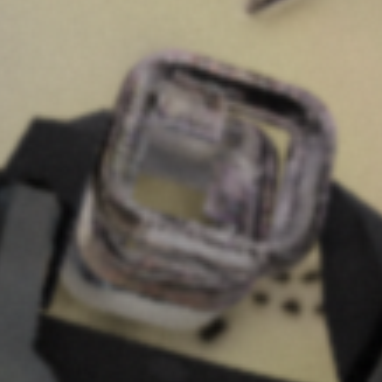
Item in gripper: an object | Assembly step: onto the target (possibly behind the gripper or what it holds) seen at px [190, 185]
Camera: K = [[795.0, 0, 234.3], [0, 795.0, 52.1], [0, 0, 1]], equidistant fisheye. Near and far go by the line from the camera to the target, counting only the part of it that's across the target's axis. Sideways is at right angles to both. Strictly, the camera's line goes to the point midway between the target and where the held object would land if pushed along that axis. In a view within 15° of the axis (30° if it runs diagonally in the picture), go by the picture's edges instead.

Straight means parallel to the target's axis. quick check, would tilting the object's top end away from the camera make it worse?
no

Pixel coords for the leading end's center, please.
[212, 170]

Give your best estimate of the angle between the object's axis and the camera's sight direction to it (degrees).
24 degrees

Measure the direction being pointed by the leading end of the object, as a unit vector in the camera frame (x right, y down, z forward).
[-0.25, 0.47, 0.85]

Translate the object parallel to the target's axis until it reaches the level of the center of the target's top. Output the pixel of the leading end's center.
[201, 190]
